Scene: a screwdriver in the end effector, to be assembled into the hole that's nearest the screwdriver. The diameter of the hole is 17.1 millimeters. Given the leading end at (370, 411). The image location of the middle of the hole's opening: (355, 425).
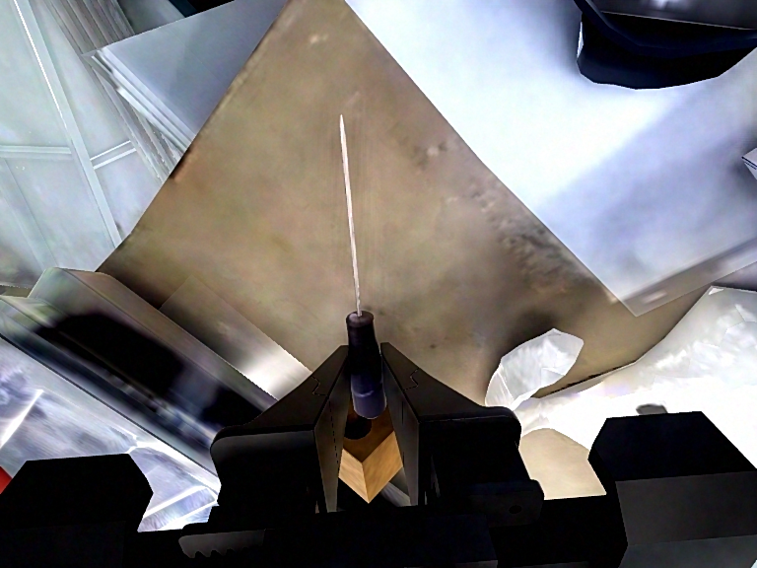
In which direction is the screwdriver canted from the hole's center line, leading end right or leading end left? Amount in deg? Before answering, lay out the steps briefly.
Leading end at (370, 411)
50 mm back along its center line: (361, 329)
If it were straight, that would be at (359, 332)
The difference has a component of 2.2 px right
At about 2.37 px/mm, that's 2.2 / 2.37 = 0.9 mm
Its rear end leans asin(0.9 / 50) = 1° that way, so its leading end points left
Answer: 1° left
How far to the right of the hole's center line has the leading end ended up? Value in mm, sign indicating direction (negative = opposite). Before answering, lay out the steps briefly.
Leading end at (370, 411), hole at (355, 425)
Gap along the axis ≈ 18.5 mm
Pushed straight in, it lands at (374, 435)
Its miss has a component of 16.7 px right
Scale that way ≈ 1.95 px/mm
Offset = 16.7 / 1.95 = 8.6 mm
Answer: +8.6
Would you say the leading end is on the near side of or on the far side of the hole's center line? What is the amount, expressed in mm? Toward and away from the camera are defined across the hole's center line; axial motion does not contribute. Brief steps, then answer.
Leading end at (370, 411), hole at (355, 425)
Gap along the axis ≈ 18.5 mm
Pushed straight in, it lands at (374, 435)
Its miss has a component of 13.3 px to the near side
Scale that way ≈ 1.61 px/mm
Offset = 13.3 / 1.61 = 8.3 mm
Answer: 8.3 mm to the near side
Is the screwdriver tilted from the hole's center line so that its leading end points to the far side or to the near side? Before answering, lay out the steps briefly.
Leading end at (370, 411)
50 mm back along its center line: (361, 329)
If it were straight, that would be at (359, 332)
The difference has a component of 2.2 px to the far side
At about 1.51 px/mm, that's 2.2 / 1.51 = 1.5 mm
Its rear end leans asin(1.5 / 50) = 2° that way, so its leading end points to the near side
Answer: near side
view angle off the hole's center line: 39°
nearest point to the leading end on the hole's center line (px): (351, 401)
